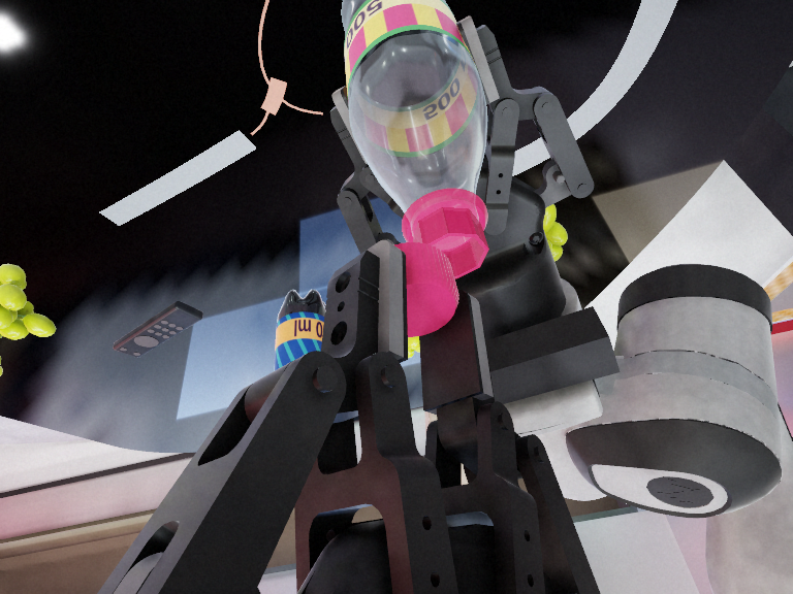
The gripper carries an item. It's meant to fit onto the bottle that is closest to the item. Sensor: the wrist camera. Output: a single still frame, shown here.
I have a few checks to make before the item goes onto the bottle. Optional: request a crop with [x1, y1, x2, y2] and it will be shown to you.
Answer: [210, 100, 530, 420]
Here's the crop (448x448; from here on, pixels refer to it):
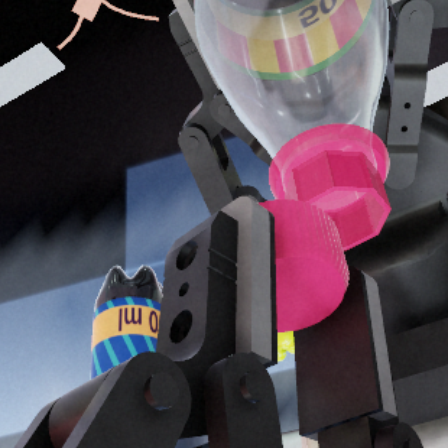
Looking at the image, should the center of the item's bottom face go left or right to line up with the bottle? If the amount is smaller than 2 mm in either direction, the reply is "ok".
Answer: Right
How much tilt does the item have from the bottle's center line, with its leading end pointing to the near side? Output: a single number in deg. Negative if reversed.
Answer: -4.2
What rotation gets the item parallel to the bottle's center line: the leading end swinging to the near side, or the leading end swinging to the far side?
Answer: Near side
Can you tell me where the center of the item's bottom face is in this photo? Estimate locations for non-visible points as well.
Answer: [276, 245]
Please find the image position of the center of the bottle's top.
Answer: [340, 220]
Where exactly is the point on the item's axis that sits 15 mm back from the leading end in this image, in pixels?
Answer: [284, 294]
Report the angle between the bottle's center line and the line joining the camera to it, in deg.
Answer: 50.7°
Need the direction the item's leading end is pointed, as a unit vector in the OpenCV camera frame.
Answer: [-0.11, -0.76, 0.64]
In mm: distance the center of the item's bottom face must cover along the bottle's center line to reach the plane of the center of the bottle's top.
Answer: 5.6 mm
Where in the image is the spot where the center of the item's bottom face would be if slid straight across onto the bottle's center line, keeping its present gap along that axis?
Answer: [345, 238]
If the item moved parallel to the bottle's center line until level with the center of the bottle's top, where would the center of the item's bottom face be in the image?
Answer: [273, 228]
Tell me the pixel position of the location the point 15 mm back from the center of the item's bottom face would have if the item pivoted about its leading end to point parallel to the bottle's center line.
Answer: [284, 297]
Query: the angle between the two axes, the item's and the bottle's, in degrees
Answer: 4.2°
